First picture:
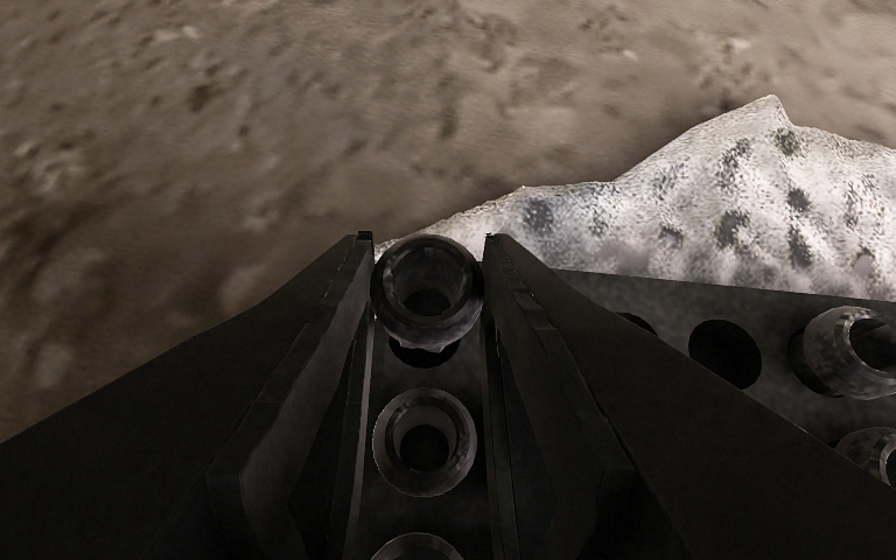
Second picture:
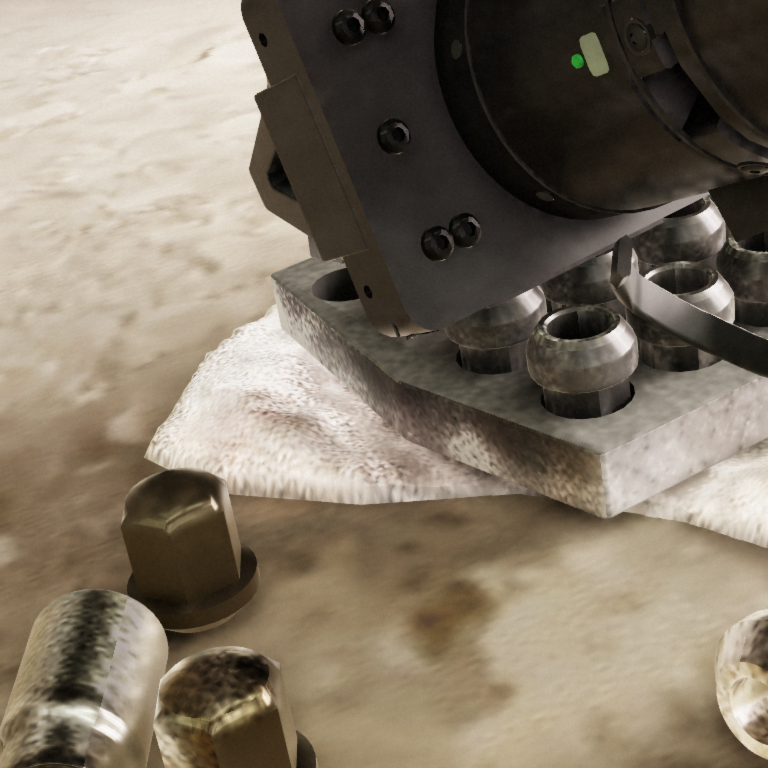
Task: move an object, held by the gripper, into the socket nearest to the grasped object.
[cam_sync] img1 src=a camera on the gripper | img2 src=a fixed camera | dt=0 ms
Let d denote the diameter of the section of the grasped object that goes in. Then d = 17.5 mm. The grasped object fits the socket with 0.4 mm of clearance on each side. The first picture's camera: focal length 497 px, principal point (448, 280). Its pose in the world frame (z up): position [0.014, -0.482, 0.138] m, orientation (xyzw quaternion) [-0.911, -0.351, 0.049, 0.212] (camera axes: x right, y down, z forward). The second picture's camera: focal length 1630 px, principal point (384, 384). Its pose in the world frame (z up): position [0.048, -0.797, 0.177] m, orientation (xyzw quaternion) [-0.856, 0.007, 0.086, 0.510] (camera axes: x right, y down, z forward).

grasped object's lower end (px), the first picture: (426, 318)
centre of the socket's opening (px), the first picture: (424, 332)
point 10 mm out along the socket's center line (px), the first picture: (425, 317)
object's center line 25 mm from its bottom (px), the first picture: (427, 284)
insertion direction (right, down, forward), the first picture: [-0.06, 0.42, 0.90]
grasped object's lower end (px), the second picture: (343, 246)
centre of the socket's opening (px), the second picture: (349, 284)
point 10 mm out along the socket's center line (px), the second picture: (342, 245)
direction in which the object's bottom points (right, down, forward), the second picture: [0.09, 0.83, 0.55]
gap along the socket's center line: 9.7 mm
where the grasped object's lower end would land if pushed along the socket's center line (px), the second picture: (350, 283)
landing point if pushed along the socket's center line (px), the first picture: (425, 332)
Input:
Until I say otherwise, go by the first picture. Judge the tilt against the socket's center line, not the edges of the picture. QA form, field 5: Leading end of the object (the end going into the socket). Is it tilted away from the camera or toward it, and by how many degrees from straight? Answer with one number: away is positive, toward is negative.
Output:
6°
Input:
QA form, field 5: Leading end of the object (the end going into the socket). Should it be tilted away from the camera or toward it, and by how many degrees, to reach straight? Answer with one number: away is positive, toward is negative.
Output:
-6°
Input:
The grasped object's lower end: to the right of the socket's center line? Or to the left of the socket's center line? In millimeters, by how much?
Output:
right, 0.2 mm
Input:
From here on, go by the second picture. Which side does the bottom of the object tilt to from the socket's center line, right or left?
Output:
left
